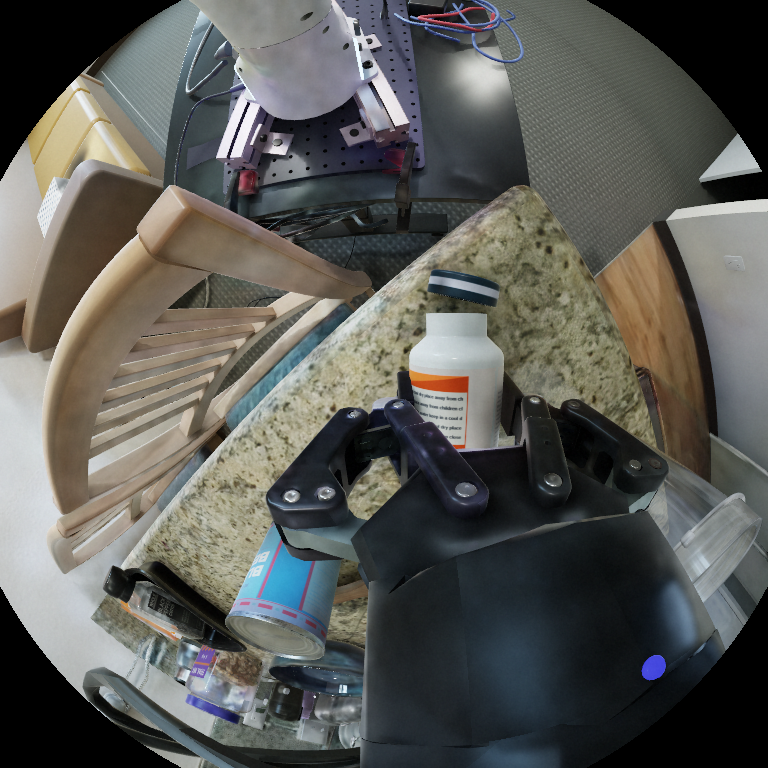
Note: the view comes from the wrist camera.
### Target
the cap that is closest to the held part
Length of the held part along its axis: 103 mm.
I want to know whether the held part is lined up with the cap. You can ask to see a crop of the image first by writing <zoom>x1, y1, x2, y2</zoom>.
<zoom>340, 250, 550, 460</zoom>
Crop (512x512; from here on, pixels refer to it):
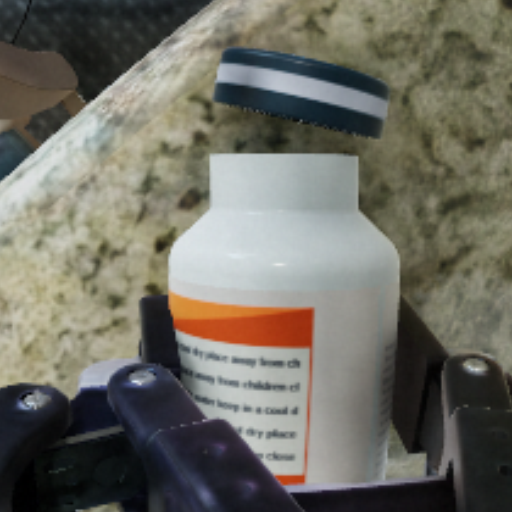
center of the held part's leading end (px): (284, 155)
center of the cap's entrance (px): (296, 120)
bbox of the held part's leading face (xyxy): [210, 153, 358, 156]
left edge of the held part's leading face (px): (210, 155)
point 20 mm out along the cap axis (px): (278, 204)
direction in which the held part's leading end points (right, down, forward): [-0.03, -0.98, -0.21]
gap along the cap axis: 8 mm
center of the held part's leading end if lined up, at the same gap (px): (289, 154)
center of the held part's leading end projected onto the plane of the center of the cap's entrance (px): (291, 118)

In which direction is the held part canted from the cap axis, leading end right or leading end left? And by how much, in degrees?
12.9° left

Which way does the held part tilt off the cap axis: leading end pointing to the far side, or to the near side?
far side

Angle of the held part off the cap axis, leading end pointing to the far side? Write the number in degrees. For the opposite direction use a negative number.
+3.4
